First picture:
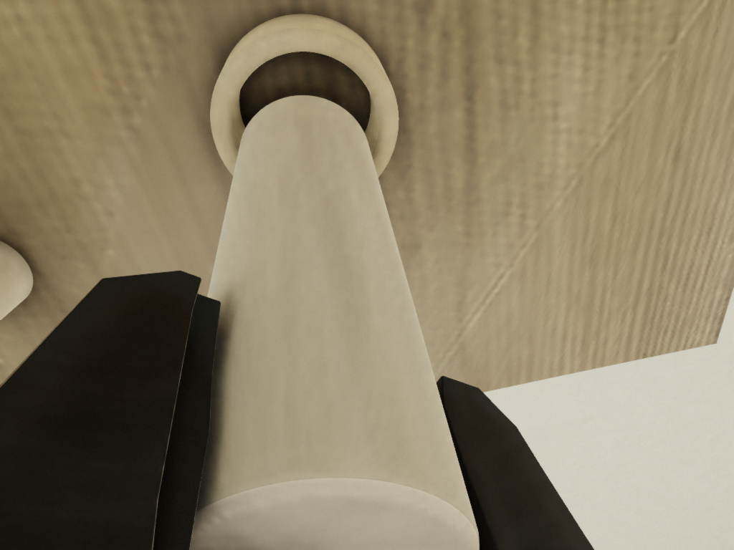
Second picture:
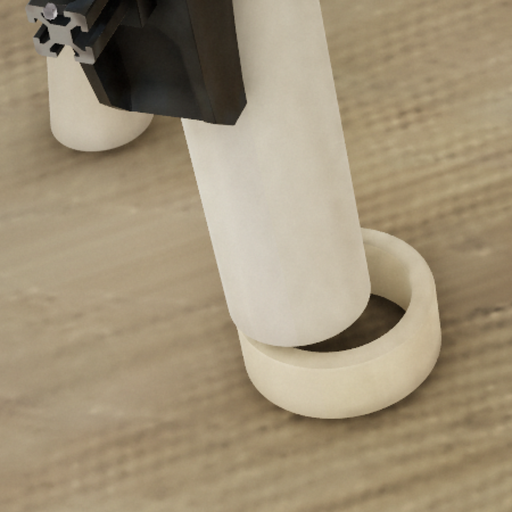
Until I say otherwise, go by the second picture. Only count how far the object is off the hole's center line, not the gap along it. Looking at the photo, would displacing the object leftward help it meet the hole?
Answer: No
